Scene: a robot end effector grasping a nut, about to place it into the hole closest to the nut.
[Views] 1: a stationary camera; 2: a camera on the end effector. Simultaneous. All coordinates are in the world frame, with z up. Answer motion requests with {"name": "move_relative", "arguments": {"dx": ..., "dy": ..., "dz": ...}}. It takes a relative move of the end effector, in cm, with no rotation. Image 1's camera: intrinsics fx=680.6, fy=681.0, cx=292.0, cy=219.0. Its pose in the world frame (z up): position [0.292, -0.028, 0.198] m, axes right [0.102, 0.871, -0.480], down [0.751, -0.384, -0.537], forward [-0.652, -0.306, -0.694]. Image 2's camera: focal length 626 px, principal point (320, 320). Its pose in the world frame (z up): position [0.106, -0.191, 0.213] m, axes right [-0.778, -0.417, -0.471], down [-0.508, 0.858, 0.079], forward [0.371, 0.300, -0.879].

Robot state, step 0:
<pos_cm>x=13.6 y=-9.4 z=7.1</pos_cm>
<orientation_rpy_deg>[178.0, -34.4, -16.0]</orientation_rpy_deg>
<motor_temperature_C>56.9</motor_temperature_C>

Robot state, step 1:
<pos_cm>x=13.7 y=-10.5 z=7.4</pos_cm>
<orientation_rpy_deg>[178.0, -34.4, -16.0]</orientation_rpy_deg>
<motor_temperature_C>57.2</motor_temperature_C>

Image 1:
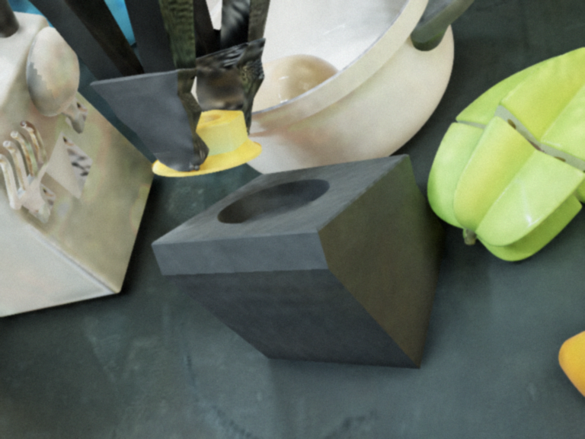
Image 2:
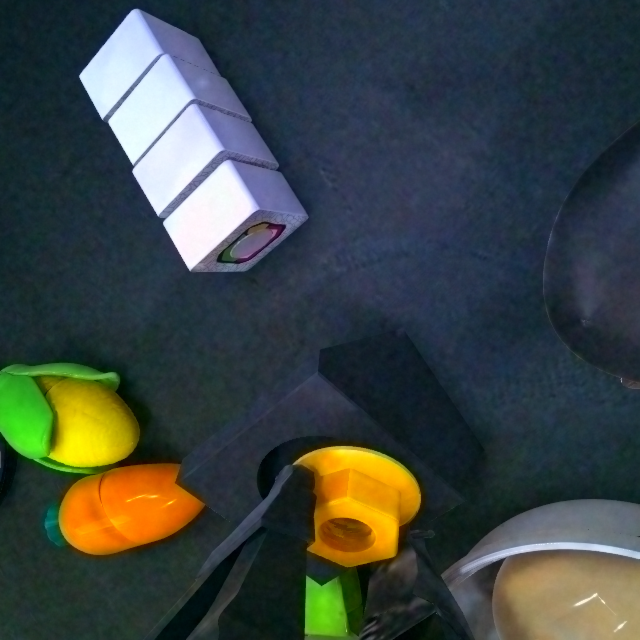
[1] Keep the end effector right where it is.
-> {"name": "move_relative", "arguments": {"dx": 0.0, "dy": 0.0, "dz": 0.0}}

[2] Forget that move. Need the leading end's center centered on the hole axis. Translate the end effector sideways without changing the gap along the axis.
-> {"name": "move_relative", "arguments": {"dx": 0.4, "dy": 1.7, "dz": -0.2}}
